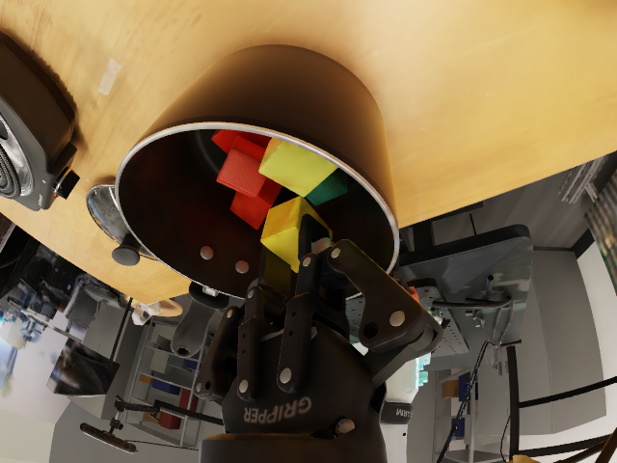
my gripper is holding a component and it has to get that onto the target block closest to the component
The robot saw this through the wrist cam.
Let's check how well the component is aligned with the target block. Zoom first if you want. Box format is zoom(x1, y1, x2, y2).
zoom(230, 140, 380, 290)
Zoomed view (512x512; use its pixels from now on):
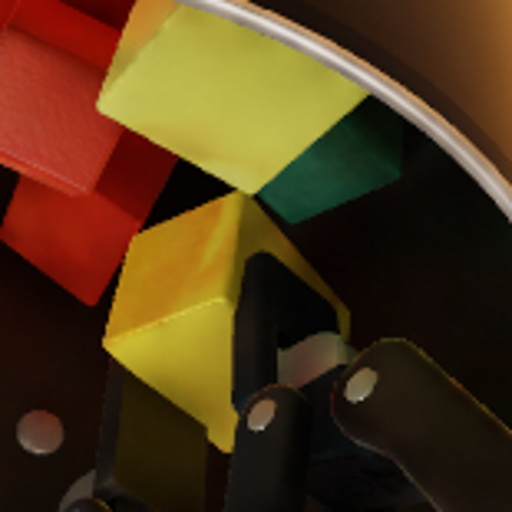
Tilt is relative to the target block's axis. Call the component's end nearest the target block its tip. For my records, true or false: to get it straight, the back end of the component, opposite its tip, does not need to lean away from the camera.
False
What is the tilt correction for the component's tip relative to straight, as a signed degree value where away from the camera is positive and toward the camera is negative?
-6°
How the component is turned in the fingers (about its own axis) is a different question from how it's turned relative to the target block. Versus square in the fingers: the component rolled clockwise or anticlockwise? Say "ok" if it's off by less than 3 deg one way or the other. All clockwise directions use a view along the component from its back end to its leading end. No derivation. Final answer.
clockwise
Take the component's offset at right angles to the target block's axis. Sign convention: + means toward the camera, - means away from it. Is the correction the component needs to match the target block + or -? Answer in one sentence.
The correction is +.
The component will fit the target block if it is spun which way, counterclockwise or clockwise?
counterclockwise
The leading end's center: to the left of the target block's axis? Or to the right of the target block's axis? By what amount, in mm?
left, 8.1 mm
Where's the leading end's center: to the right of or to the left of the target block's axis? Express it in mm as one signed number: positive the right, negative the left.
-8.1
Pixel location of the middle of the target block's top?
(301, 162)
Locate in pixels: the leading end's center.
(243, 274)
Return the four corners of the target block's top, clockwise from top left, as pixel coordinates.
(199, 145), (314, 86), (403, 180), (290, 228)
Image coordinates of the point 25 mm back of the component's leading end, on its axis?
(228, 369)
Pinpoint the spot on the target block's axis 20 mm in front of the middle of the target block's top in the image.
(291, 232)
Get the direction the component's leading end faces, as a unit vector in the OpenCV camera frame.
[0.10, -0.74, 0.66]
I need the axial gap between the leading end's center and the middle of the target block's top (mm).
27.0 mm
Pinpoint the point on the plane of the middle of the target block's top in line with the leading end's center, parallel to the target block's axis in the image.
(260, 179)
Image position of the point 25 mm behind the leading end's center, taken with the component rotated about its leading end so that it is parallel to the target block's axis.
(224, 376)
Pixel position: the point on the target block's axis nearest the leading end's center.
(287, 258)
